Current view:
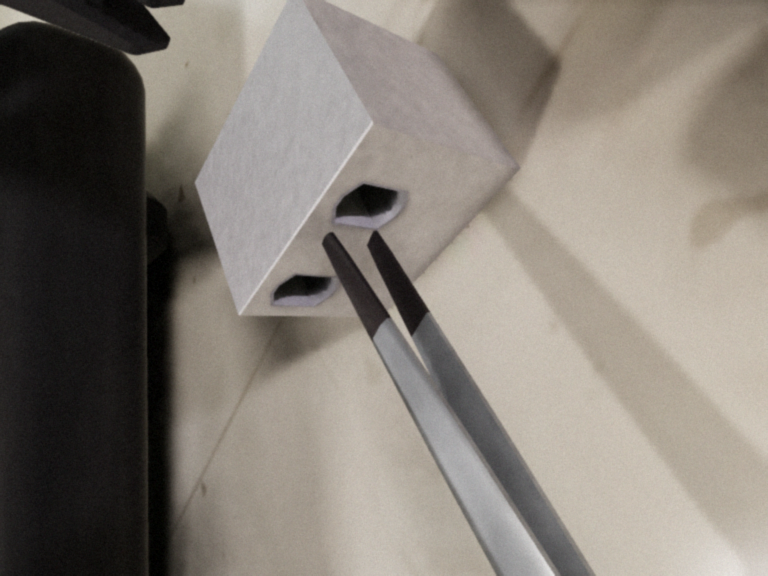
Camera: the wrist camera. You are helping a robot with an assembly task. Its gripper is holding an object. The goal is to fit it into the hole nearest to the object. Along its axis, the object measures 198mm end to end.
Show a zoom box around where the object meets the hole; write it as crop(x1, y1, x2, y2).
crop(220, 150, 500, 430)
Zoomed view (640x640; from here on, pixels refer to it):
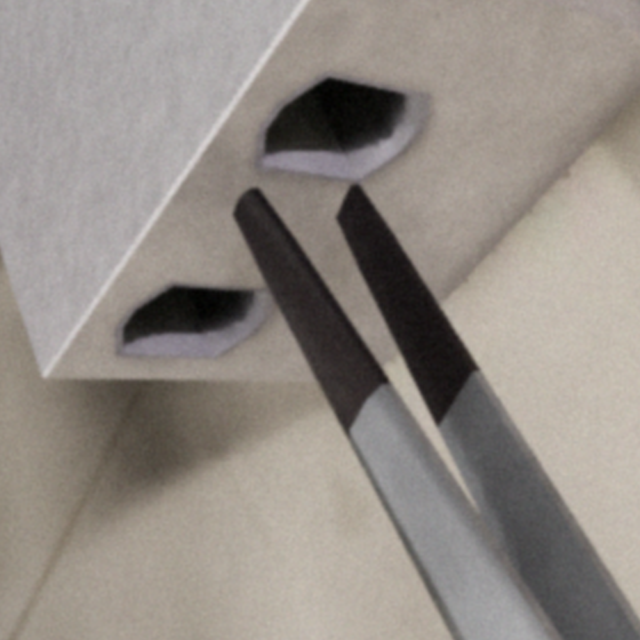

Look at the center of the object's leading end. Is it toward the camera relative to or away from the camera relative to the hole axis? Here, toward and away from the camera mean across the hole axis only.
away

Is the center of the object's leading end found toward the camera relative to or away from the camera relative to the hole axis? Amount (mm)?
away, 3 mm

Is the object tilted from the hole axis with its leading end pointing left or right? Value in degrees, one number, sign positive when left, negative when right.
3.4

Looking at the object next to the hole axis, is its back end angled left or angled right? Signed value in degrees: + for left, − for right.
-3.4

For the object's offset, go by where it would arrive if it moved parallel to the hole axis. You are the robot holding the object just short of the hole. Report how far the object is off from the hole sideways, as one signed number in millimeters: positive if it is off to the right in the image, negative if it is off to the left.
-8 mm

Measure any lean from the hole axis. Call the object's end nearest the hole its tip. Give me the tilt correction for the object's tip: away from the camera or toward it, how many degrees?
Toward the camera, 3.7°
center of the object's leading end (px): (298, 203)
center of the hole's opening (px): (343, 131)
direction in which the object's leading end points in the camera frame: [-0.43, -0.73, 0.53]
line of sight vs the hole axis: 53.7°
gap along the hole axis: 4 mm
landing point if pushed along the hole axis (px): (286, 177)
